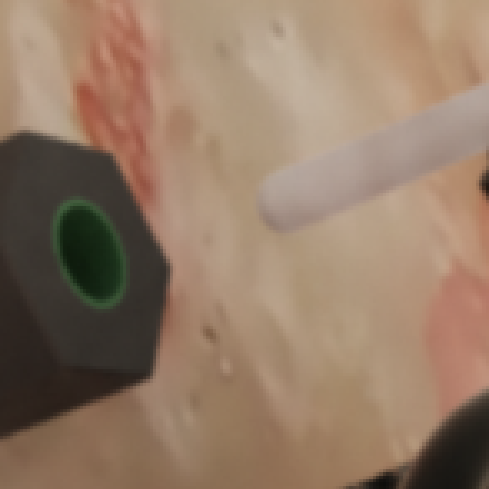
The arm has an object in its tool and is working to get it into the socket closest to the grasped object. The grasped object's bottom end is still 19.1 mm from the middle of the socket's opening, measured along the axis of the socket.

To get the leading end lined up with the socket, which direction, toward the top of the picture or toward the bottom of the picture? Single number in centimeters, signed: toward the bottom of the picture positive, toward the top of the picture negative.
-0.3

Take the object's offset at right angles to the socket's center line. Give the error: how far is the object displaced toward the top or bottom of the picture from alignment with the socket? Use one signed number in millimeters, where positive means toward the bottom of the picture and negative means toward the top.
+3 mm

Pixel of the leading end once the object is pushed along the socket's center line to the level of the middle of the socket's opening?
(115, 275)

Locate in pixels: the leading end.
(262, 212)

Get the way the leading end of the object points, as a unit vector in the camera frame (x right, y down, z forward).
[-0.83, 0.42, 0.38]

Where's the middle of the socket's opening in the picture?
(90, 252)

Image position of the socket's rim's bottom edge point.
(109, 300)

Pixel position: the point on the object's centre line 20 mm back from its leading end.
(428, 141)

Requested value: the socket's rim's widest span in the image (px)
101 px

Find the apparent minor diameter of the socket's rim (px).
57 px

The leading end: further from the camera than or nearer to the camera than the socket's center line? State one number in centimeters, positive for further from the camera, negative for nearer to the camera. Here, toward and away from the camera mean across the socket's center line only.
0.3

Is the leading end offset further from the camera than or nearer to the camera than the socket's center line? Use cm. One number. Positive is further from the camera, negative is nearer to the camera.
0.3

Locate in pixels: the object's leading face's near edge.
(250, 217)

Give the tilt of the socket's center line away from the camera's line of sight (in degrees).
56.1°
